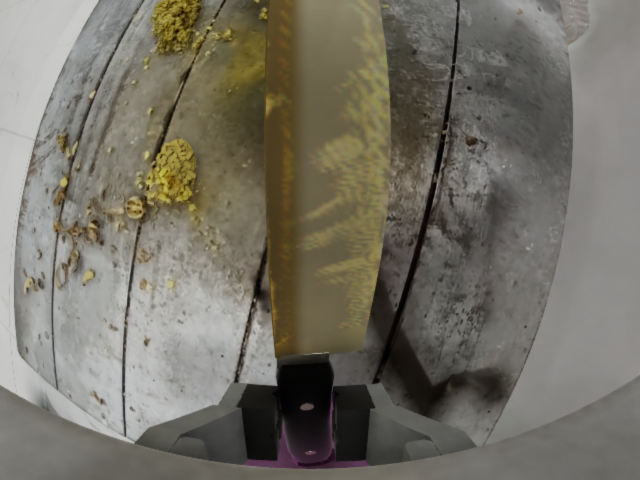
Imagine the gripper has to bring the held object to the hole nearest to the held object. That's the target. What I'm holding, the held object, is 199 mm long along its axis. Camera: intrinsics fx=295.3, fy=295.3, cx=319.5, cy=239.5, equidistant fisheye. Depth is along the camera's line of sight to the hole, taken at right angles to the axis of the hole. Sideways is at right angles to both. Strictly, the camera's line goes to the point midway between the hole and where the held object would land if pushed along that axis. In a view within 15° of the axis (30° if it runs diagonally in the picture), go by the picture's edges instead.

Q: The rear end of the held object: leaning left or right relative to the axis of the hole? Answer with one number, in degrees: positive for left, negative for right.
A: -8.7
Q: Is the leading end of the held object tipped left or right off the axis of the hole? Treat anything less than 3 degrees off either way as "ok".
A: left
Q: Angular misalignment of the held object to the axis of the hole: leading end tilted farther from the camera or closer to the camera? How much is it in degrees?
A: 0.3 degrees closer
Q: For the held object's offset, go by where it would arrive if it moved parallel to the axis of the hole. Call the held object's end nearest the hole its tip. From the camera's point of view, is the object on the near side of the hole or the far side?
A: The near side.
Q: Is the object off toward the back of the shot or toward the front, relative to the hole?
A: Toward the front
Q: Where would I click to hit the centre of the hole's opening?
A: (313, 452)
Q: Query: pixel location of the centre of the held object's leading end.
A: (310, 454)
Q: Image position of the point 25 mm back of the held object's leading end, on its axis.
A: (309, 434)
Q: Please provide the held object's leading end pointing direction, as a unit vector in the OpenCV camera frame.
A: [-0.01, 0.87, 0.49]
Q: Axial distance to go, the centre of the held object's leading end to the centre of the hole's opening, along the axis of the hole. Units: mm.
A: 5.4 mm
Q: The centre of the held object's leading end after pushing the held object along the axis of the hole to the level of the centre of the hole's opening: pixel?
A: (312, 457)
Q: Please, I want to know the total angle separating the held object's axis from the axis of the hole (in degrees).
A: 8.7
